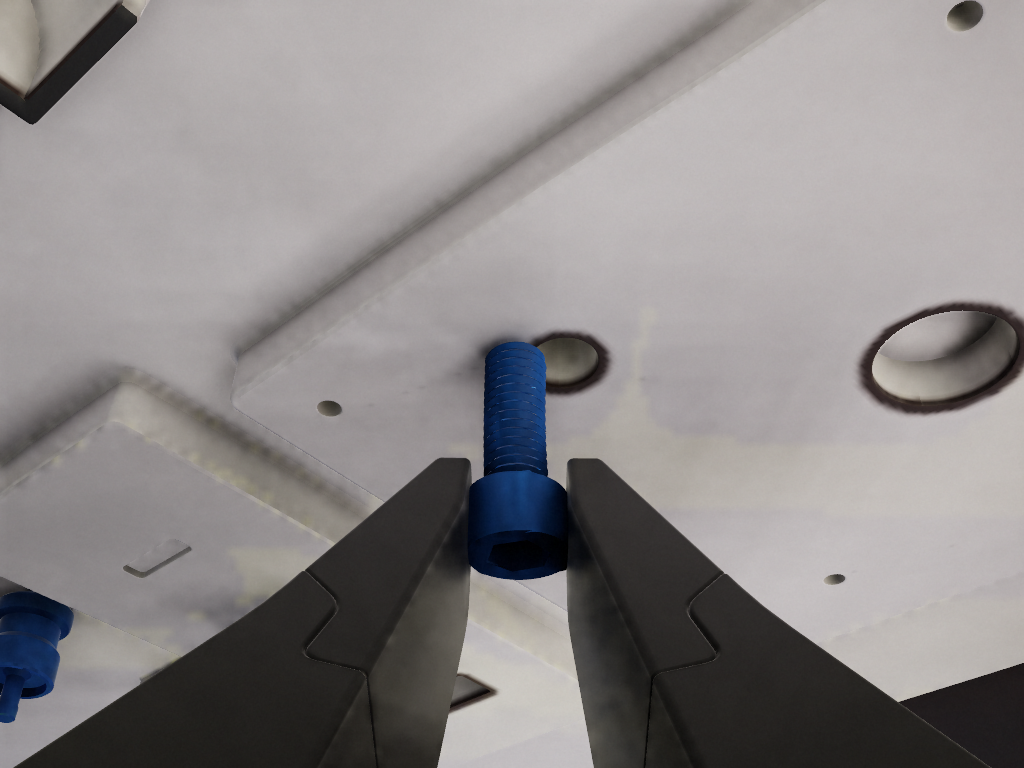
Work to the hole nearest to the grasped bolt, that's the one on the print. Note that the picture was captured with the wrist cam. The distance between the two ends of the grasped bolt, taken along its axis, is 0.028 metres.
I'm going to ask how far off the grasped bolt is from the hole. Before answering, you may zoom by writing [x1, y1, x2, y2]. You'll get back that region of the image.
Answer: [330, 210, 700, 580]
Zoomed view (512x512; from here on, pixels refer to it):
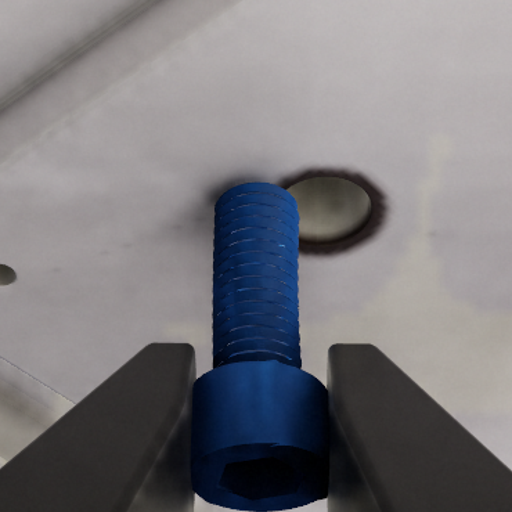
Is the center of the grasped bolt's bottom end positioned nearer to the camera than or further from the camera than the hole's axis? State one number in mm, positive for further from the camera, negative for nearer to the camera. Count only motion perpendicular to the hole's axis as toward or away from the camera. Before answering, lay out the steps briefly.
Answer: Leading end at (256, 208), hole at (322, 212)
Gap along the axis ≈ 1.2 mm
Pushed straight in, it lands at (256, 198)
Its miss has a component of 14.6 px nearer to the camera
Scale that way ≈ 7.21 px/mm
Offset = 14.6 / 7.21 = 2.0 mm
So: -2.0
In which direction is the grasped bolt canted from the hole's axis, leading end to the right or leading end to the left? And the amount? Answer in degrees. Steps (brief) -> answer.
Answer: Leading end at (256, 208)
20 mm back along its center line: (258, 396)
If it were straight, that would be at (254, 384)
The difference has a component of 4.0 px to the right
At about 11.82 px/mm, that's 4.0 / 11.82 = 0.3 mm
Its tail end leans asin(0.3 / 20) = 1° that way, so its leading end points to the left
So: Left, 1°
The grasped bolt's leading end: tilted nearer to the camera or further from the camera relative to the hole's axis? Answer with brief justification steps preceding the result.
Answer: If it were straight, the grasped bolt would be seen about 48° from end-on
It's seen about 53° from end-on
Its tail end leans 53 - 48 = 5° further from the camera, so its leading end points nearer to the camera
So: Nearer
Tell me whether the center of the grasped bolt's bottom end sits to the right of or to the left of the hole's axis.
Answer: Left
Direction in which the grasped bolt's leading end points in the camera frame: [-0.01, -0.81, 0.58]
